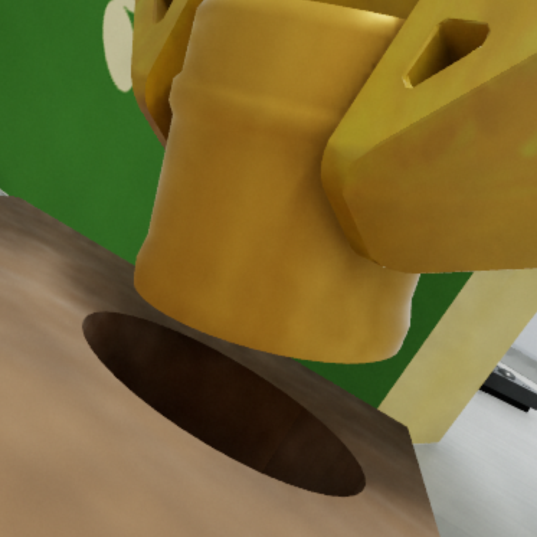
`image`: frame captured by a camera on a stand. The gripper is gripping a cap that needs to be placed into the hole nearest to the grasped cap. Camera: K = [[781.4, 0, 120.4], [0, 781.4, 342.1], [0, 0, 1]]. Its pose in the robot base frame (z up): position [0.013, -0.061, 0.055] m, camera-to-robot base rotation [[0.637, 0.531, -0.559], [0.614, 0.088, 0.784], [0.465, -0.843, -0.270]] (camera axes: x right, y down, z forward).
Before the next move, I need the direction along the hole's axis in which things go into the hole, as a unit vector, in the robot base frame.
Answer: [0.00, 0.00, -1.00]
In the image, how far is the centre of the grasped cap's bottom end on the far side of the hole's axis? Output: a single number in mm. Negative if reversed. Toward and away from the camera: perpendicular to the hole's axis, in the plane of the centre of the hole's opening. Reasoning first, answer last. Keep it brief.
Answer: Bottom at [264, 306], hole at [223, 394]
Gap along the axis ≈ 10.0 mm
Pushed straight in, it lands at [224, 372]
Its miss has a component of 19.2 px further from the camera
Scale that way ≈ 2.03 px/mm
Offset = 19.2 / 2.03 = 9.5 mm
So: 9.5
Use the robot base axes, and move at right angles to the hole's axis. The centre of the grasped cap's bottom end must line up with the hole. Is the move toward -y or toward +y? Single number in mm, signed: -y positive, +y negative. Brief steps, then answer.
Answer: Move to the right ≈ 1.3 mm, along [0.89, 0.46, 0.00]
Move further from the camera ≈ -9.4 mm, along [-0.46, 0.89, 0.00]
y: 1.3 × 0.46 + -9.4 × 0.89 = -7.8 mm
So: 7.8
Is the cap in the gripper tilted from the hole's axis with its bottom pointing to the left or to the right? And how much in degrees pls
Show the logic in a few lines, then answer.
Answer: Bottom at [264, 306]
30 mm back along its center line: [333, 55]
If it were straight, that would be at [399, 82]
The difference has a component of 68.7 px to the left
At about 8.88 px/mm, that's 68.7 / 8.88 = 7.7 mm
Its tail end leans asin(7.7 / 30) = 15° that way, so its bottom points to the right
So: 15° right
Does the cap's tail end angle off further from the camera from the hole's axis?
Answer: No
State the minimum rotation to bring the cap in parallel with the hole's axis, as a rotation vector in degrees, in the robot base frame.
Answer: [-14, 10, 0]
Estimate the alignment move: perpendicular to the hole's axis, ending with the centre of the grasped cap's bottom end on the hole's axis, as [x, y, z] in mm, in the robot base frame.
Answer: [5.4, -7.8, 0.0]
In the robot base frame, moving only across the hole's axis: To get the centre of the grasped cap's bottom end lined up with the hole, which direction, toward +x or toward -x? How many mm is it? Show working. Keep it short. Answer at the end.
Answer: Move to the right ≈ 1.3 mm, along [0.89, 0.46, 0.00]
Move further from the camera ≈ -9.4 mm, along [-0.46, 0.89, 0.00]
x: 1.3 × 0.89 + -9.4 × -0.46 = 5.5 mm
So: 5.5 mm +x
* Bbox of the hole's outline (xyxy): [82, 311, 365, 496]
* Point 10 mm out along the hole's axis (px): [268, 321]
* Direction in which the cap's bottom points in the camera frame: [-0.19, 0.91, 0.36]
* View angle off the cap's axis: 74°
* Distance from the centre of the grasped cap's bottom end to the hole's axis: 9.5 mm
